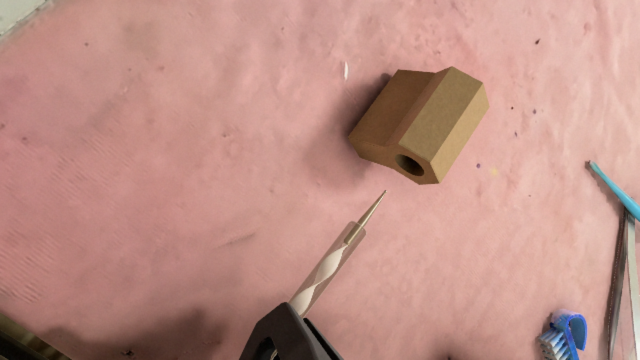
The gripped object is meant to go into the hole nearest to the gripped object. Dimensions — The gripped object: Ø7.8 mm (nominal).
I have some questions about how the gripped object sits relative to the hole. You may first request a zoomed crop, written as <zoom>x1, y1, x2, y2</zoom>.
<zoom>290, 120, 430, 260</zoom>
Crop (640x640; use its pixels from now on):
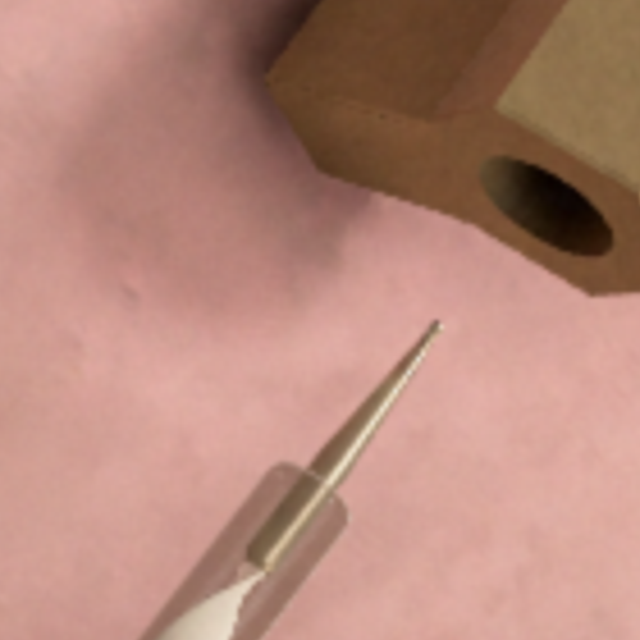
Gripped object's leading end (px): [440, 323]
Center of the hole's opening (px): [545, 207]
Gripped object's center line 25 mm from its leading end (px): [253, 568]
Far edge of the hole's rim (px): [527, 232]
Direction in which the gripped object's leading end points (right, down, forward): [0.61, -0.77, 0.19]
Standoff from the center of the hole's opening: 15.1 mm
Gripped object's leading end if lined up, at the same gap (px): [449, 348]
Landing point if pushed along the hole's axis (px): [538, 180]

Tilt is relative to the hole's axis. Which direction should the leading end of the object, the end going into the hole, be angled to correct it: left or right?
left

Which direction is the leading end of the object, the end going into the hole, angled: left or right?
right

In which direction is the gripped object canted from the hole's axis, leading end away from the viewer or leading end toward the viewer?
Toward

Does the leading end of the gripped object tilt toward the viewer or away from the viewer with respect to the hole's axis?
Toward

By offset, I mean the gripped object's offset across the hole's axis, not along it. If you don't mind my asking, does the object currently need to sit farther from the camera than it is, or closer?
farther

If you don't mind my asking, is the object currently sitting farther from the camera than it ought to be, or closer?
closer
